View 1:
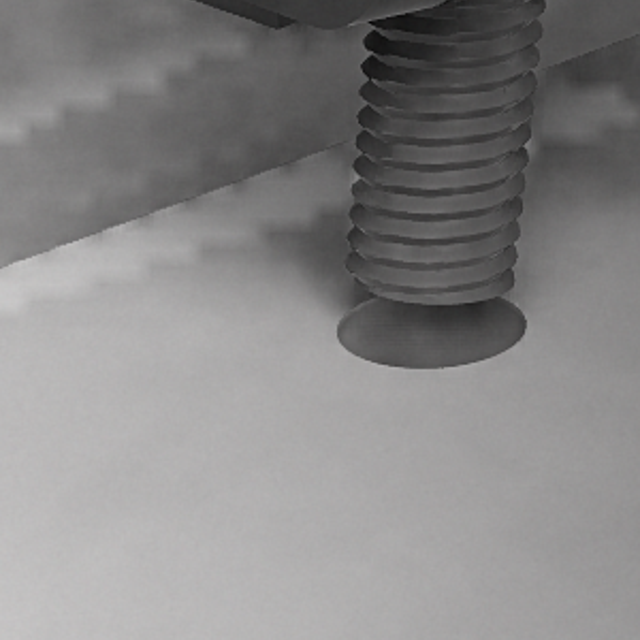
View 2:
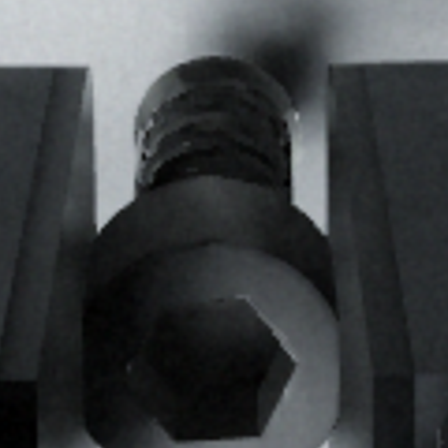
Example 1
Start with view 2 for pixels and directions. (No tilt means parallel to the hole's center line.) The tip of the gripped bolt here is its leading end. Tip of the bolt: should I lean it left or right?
Right.

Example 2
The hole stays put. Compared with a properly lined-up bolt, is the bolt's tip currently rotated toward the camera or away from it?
The tip is rotated 3° away from the camera.

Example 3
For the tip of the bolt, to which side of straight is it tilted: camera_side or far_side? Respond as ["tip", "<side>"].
["tip", "far_side"]

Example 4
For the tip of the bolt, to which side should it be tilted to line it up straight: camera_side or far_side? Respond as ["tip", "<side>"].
["tip", "camera_side"]
